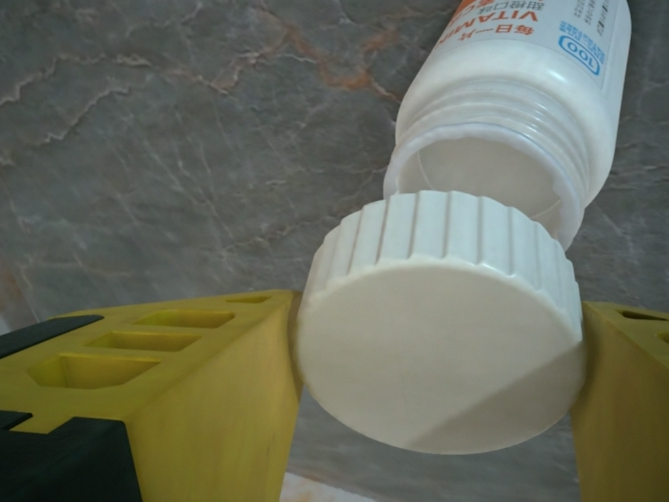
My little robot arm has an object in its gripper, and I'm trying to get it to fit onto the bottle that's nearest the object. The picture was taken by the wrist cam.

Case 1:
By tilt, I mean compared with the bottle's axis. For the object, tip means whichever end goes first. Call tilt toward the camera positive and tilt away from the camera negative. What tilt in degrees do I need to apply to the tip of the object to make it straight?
+5°

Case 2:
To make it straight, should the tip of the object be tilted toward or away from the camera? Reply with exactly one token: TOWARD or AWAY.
TOWARD

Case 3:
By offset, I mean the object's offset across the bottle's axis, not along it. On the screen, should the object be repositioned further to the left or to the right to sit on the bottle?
It should be repositioned further to the right.

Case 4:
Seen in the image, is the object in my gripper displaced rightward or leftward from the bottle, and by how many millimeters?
Leftward, 0.8 mm

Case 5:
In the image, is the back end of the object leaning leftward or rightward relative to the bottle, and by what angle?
Rightward, 10°

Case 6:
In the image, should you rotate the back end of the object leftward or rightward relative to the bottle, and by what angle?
Leftward, 10°
